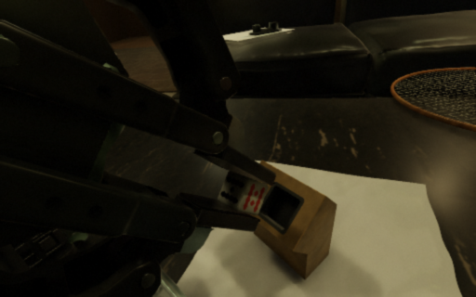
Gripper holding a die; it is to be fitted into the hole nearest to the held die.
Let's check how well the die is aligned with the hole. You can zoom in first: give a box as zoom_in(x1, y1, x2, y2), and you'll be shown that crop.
zoom_in(220, 150, 340, 270)
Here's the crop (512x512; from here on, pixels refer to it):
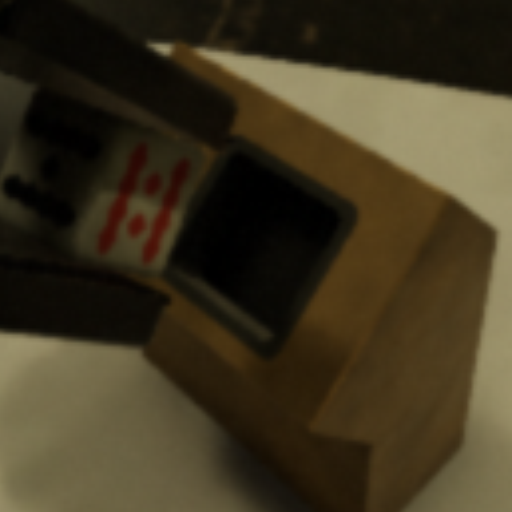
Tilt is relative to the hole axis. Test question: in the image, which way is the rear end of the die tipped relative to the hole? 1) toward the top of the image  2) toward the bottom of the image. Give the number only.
2
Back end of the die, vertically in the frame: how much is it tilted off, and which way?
4.2°, down
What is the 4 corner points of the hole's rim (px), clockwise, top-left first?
(235, 147), (344, 215), (267, 344), (164, 263)
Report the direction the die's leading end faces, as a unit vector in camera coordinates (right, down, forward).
[0.67, 0.34, 0.66]
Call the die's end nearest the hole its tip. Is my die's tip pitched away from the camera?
No.
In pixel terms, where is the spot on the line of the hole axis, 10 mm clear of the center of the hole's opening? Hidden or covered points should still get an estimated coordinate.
(215, 224)
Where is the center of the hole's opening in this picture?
(250, 241)
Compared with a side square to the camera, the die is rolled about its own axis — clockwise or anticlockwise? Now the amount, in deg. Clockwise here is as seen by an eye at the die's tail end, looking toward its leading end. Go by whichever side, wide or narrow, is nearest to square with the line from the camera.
5.5° clockwise
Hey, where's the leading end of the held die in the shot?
(140, 195)
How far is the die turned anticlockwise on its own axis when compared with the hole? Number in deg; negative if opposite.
9.2
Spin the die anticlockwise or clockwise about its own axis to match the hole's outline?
clockwise
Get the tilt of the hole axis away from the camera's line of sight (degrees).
29.2
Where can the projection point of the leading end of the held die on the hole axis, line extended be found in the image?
(151, 194)
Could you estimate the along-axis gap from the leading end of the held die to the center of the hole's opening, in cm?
2.59
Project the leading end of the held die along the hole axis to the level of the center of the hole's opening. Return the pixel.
(240, 241)
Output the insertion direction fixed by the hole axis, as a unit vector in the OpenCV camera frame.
[0.58, 0.39, 0.72]
